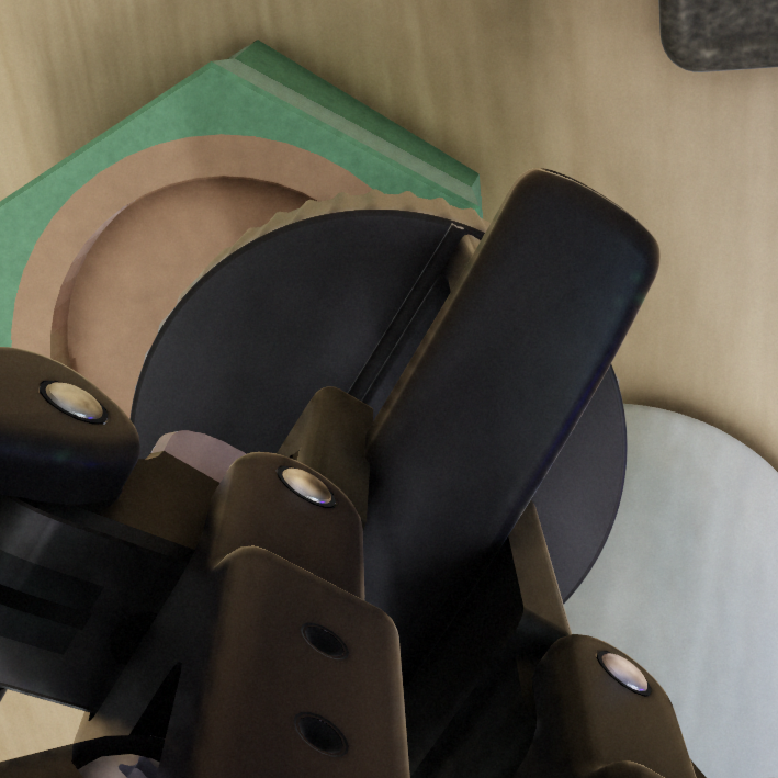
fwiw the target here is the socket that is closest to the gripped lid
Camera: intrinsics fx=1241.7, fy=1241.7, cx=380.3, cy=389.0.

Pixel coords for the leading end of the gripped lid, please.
(379, 414)

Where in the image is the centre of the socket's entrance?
(231, 359)

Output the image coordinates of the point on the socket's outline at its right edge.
(413, 360)

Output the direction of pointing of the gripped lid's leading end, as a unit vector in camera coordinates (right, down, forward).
[0.01, -0.28, 0.96]

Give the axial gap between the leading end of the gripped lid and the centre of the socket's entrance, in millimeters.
51 mm

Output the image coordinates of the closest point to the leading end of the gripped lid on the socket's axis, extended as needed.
(186, 441)

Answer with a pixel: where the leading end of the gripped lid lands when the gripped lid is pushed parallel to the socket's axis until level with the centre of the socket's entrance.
(385, 336)

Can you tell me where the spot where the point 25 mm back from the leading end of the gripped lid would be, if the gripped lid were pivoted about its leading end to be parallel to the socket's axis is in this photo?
(374, 469)

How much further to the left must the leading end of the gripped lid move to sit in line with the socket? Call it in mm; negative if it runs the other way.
30

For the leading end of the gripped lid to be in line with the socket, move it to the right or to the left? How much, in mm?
left, 30 mm

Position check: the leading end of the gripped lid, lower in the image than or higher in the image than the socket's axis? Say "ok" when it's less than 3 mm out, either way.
higher

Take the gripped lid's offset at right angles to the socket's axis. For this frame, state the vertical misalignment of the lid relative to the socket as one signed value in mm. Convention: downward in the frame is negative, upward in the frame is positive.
+5 mm

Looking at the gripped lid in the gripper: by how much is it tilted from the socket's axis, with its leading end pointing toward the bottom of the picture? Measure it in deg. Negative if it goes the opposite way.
-0.4
